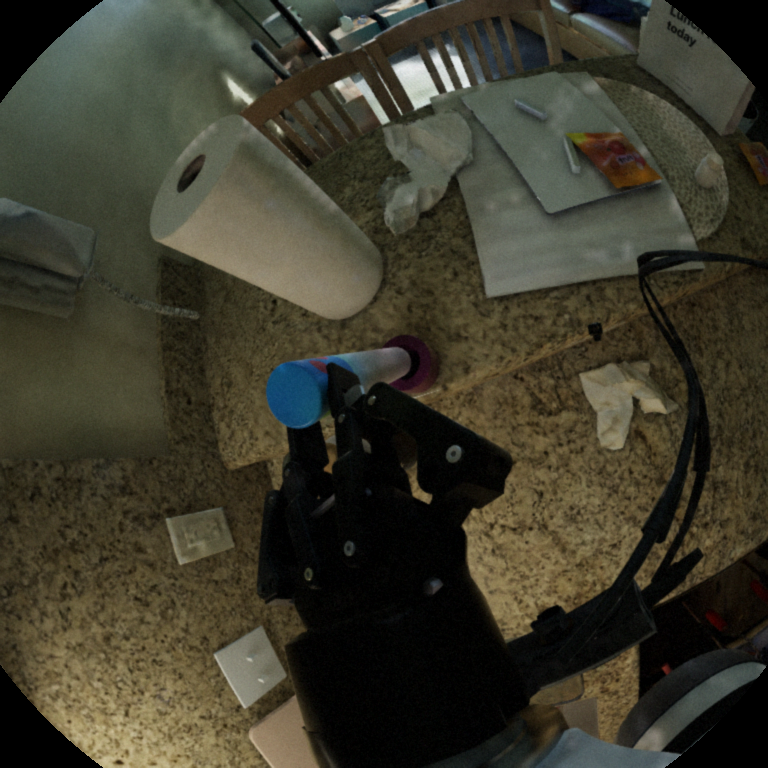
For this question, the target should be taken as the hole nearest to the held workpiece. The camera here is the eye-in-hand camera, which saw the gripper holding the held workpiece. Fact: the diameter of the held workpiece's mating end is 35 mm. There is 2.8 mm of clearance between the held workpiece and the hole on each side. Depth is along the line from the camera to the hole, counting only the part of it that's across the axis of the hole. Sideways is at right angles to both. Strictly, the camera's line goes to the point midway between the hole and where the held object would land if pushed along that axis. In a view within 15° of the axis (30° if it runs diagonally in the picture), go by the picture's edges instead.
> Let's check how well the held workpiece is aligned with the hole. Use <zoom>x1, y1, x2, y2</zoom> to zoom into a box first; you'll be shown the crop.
<zoom>320, 300, 430, 410</zoom>
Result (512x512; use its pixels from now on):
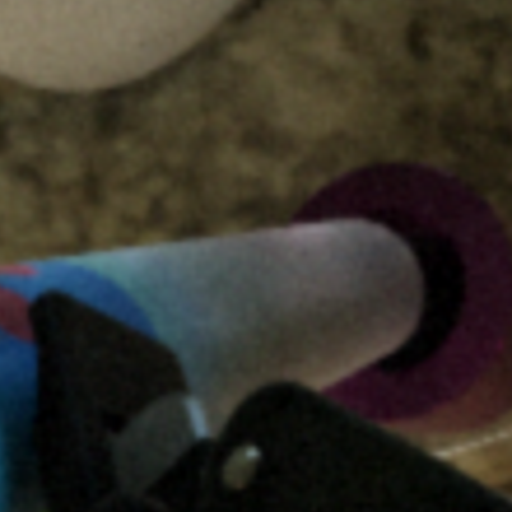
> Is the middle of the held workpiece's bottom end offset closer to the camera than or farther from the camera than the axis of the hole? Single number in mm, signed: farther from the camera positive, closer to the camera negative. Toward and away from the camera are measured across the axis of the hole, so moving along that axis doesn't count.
5.2
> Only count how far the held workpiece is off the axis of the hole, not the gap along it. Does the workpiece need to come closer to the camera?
Yes.
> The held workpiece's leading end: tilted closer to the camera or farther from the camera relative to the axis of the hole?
farther
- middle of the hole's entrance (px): (386, 290)
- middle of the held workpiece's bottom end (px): (355, 290)
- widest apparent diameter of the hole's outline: 166 px
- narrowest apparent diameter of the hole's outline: 151 px
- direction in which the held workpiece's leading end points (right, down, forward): [0.28, -0.15, 0.95]
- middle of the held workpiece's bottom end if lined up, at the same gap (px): (379, 286)
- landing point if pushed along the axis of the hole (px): (363, 293)
